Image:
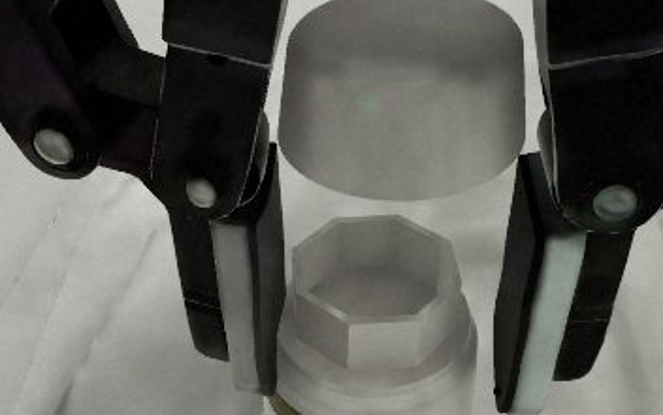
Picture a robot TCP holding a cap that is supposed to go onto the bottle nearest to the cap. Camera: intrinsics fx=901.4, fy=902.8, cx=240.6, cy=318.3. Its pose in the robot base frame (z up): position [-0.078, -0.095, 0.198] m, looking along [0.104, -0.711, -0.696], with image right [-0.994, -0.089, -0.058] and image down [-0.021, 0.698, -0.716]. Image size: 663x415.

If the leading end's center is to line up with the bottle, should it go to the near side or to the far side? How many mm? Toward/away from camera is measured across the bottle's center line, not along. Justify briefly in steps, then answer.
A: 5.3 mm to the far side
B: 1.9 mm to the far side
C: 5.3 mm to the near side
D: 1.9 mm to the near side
Leading end at [399, 126], bottle at [374, 265]
Gap along the axis ≈ 29.4 mm
Pushed straight on, it lands at [387, 288]
Its miss has a component of 22.1 px to the near side
Scale that way ≈ 4.18 px/mm
Offset = 22.1 / 4.18 = 5.3 mm
Final answer: A
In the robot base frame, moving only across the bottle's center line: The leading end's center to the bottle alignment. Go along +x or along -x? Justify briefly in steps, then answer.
Move right ≈ -2.2 mm, along [-1.00, 0.07, 0.00]
Move to the far side ≈ 5.3 mm, along [-0.07, -1.00, 0.00]
x: -2.2 × -1.0 + 5.3 × -0.07 = 1.8 mm
Final answer: +x
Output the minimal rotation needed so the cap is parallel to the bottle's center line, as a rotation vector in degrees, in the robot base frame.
[-1, -1, 0]
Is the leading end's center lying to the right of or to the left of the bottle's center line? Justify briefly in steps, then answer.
Leading end at [399, 126], bottle at [374, 265]
Gap along the axis ≈ 29.4 mm
Pushed straight on, it lands at [387, 288]
Its miss has a component of 14.2 px right
Scale that way ≈ 6.36 px/mm
Offset = 14.2 / 6.36 = 2.2 mm
Final answer: right
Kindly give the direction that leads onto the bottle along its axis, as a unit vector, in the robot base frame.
[0.00, 0.00, -1.00]
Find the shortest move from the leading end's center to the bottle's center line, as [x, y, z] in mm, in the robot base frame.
[1.9, -5.4, 0.0]
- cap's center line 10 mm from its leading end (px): [403, 57]
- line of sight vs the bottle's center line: 49°
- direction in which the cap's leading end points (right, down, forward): [0.07, 0.73, 0.68]
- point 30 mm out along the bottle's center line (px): [384, 101]
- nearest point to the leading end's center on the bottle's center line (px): [384, 105]
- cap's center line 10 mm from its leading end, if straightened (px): [404, 58]
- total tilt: 1°
